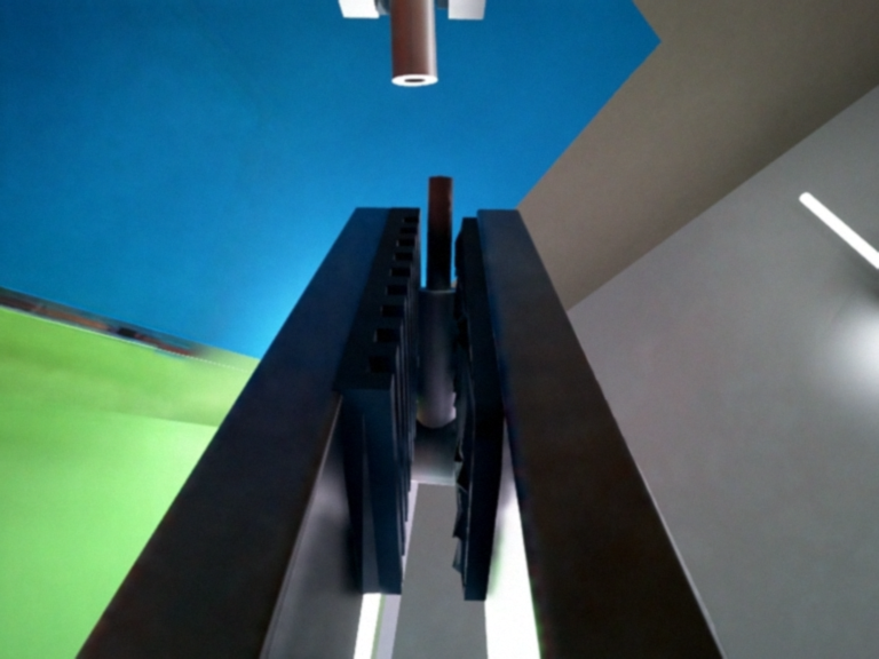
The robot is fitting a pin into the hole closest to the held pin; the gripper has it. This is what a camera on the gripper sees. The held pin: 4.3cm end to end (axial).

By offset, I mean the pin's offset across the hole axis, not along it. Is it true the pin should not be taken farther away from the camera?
No

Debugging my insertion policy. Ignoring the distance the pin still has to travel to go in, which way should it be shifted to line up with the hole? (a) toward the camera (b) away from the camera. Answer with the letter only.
b

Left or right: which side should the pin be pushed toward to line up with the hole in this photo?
left
